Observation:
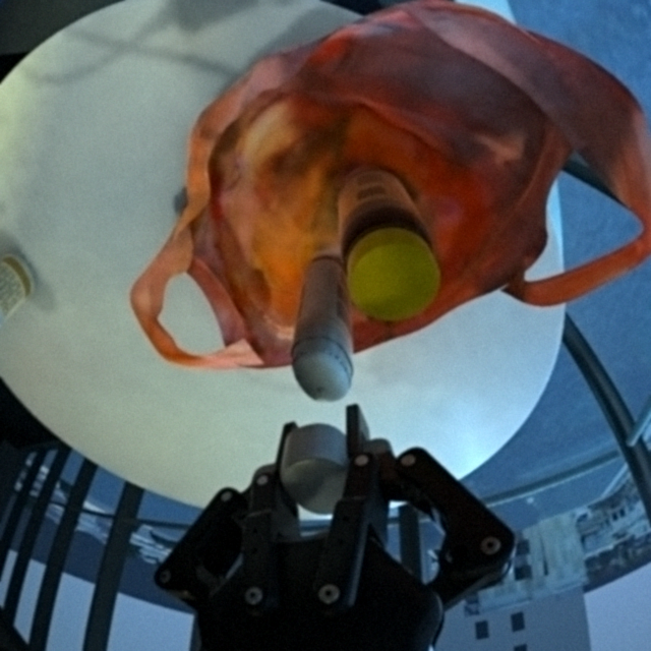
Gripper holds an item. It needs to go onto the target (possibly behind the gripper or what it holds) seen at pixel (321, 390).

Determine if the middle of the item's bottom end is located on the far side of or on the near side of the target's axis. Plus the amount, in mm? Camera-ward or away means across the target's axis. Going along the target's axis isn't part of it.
Far side, 8.3 mm

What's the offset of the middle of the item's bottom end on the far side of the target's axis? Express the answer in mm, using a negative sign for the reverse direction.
+8.3

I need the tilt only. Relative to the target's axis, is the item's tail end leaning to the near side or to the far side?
Near side

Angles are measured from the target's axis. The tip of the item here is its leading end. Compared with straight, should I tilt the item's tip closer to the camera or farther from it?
Closer to the camera.

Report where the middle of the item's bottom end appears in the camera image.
(323, 456)

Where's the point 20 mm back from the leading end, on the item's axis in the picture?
(321, 488)

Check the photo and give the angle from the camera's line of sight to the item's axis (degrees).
46°

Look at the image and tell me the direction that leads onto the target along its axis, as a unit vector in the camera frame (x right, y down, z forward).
[0.03, -0.64, 0.76]

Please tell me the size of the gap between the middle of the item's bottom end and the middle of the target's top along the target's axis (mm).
34.9 mm

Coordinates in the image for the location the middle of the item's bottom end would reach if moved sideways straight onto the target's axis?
(318, 448)

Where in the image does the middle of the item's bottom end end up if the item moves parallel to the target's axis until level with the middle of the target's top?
(325, 400)
